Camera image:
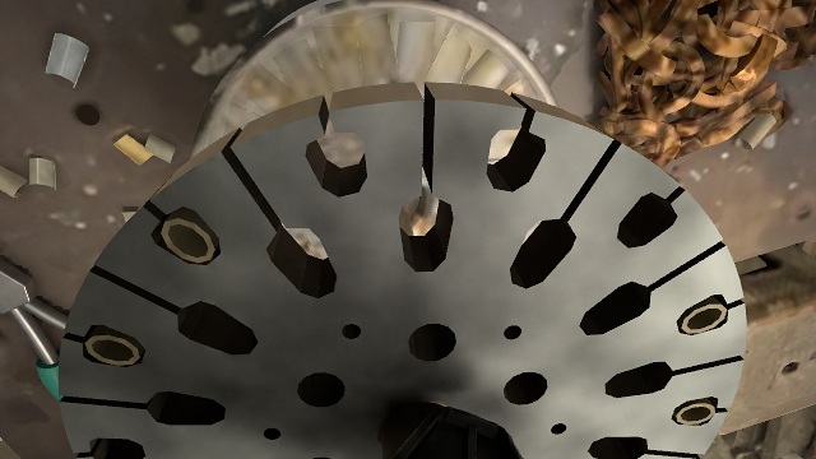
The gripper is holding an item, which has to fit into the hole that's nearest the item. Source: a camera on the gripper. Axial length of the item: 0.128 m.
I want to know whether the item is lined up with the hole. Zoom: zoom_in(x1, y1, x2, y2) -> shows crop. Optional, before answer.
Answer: zoom_in(290, 110, 480, 300)
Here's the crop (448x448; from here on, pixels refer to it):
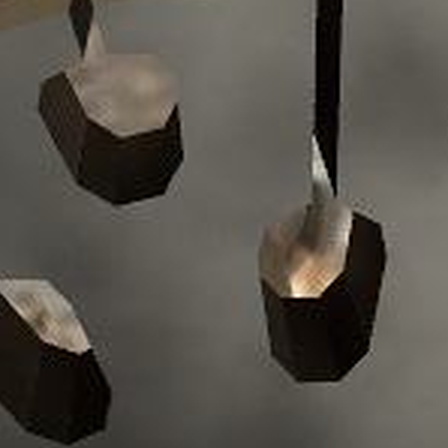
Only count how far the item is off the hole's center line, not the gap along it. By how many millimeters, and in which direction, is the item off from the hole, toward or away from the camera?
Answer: 5.4 mm away from the camera
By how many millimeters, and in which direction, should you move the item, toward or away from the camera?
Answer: 5.4 mm toward the camera
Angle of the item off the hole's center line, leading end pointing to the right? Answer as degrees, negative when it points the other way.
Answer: 4
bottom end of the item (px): (240, 262)
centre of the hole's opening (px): (237, 219)
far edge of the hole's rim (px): (260, 290)
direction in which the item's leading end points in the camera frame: [-0.09, -0.46, 0.88]
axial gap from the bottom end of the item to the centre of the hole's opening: 3.3 mm
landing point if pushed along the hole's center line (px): (238, 253)
